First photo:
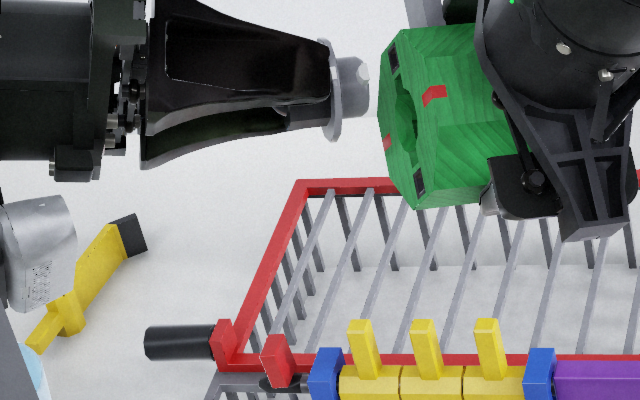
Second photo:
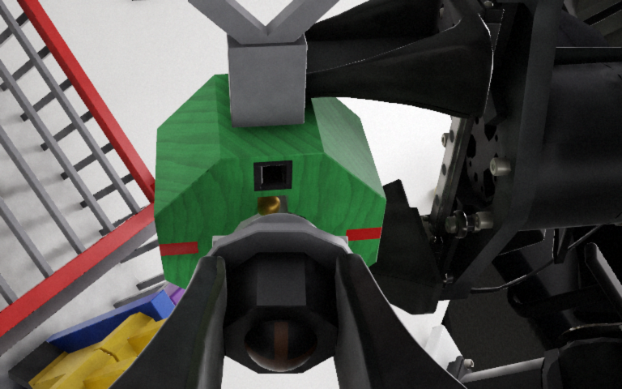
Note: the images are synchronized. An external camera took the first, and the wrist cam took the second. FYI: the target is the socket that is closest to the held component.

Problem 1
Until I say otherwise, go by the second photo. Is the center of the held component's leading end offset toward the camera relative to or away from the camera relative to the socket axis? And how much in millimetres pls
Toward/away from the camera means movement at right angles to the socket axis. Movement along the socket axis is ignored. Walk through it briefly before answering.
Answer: The second photo: leading end at x=280, y=241, socket at x=273, y=240
The first photo: leading end at x=363, y=85, socket at x=406, y=120
Let g be the gap along the axis, d the offset away from the second photo's camera, and s the offset to the right in the second photo
s ≈ 1.9 mm
In the second photo it looks 0.5 mm out along the axis: 0.74 g + 0.67 d = 0.5
In the first photo it looks 15.2 mm out along the axis: 0.94 g - 0.13 d - 0.31 s = 15.2
Solving: g = 14.7 mm, d = -15.4 mm
=> toward, 15.4 mm
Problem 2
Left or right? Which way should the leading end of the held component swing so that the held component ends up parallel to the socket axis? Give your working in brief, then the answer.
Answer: Leading end at x=280, y=241
30 mm back along its center line: x=280, y=335
If it were straight, that would be at x=294, y=336
The difference has a component of 13.6 px left
At about 4.32 px/mm, that's 13.6 / 4.32 = 3.1 mm
Its back end leans asin(3.1 / 30) = 6° that way, so its leading end points right
=> left
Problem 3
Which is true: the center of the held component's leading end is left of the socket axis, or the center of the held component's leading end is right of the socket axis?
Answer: right
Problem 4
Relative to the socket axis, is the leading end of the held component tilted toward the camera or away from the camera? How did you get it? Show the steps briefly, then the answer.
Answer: If it were straight, the held component would be seen about 48° from end-on
It's seen about 46° from end-on
Its back end leans 48 - 46 = 2° toward the camera, so its leading end points away from the camera
=> away
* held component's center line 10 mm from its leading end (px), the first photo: x=338, y=88
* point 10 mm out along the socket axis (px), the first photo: x=382, y=122
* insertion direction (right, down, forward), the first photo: [0.95, -0.11, 0.29]
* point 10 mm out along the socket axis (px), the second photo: x=276, y=266
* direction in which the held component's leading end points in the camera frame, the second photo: [-0.04, -0.67, 0.74]
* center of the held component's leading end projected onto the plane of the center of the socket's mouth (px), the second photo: x=274, y=202
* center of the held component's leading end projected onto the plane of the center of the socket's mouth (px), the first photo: x=398, y=82
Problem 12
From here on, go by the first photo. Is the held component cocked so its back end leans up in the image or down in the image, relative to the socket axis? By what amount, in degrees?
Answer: 0°
